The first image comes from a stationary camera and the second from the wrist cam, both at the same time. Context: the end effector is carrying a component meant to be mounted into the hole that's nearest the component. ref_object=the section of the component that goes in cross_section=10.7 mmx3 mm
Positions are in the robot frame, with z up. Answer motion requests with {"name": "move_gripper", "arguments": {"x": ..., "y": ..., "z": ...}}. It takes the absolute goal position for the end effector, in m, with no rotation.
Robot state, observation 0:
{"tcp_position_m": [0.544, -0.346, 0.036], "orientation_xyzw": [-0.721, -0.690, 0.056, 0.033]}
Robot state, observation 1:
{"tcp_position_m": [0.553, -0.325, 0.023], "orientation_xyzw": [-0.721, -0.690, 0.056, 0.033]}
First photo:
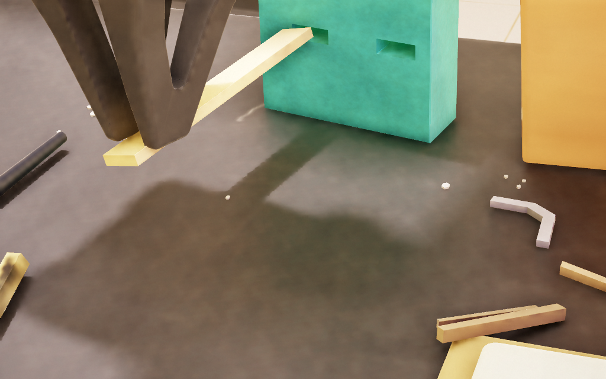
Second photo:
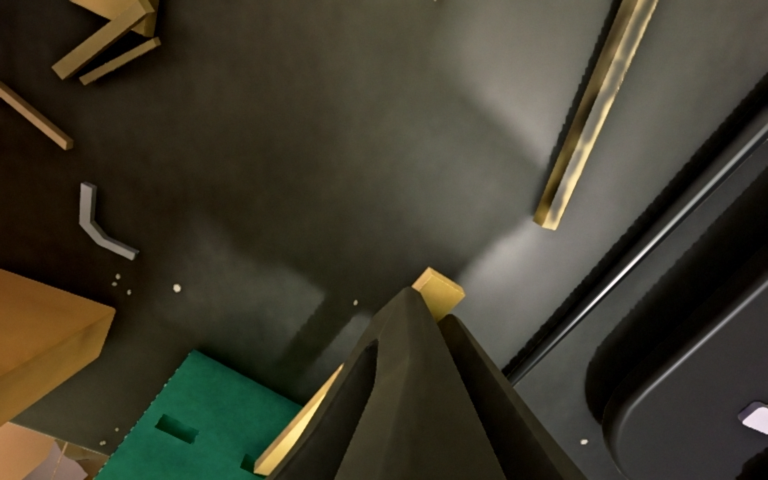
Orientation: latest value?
[-0.721, -0.690, 0.056, 0.033]
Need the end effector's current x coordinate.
0.553
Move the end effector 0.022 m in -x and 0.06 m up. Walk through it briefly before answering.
Now at [0.553, -0.325, 0.023]
Move by [-0.022, 0.000, 0.060]
x: 0.553 - 0.022 = 0.531
y: -0.325 + 0.000 = -0.325
z: 0.023 + 0.060 = 0.083
So: {"name": "move_gripper", "arguments": {"x": 0.531, "y": -0.325, "z": 0.083}}
